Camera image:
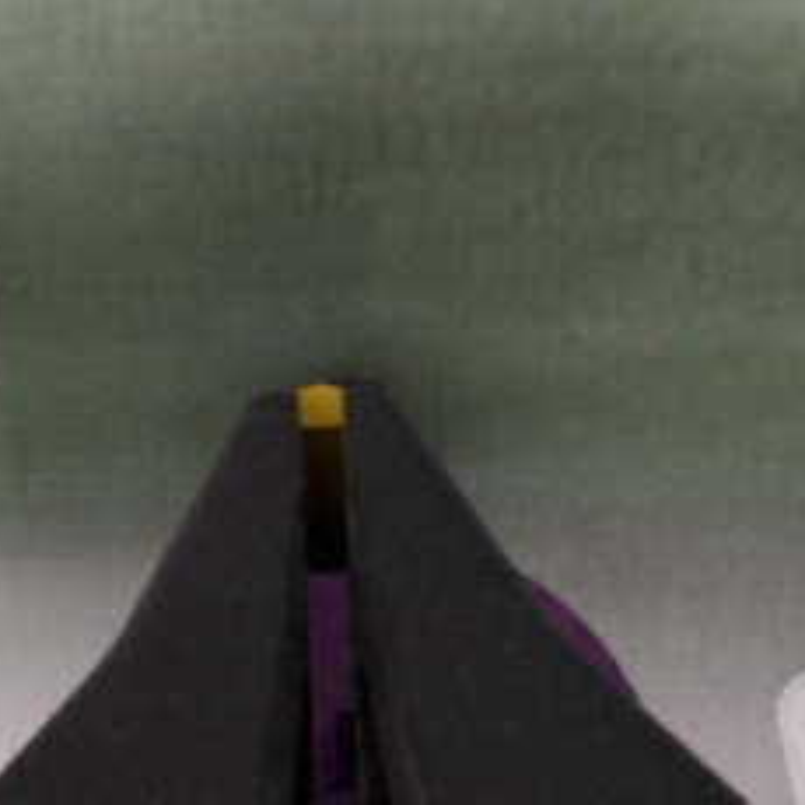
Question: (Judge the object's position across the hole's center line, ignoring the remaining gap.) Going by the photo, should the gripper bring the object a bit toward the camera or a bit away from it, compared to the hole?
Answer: A bit toward the camera, 5 mm.
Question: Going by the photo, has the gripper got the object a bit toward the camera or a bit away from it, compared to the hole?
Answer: A bit away from the camera, 5 mm.
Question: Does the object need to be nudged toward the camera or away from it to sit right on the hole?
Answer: Toward it
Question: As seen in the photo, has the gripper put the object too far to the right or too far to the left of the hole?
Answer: It has put it too far to the left.
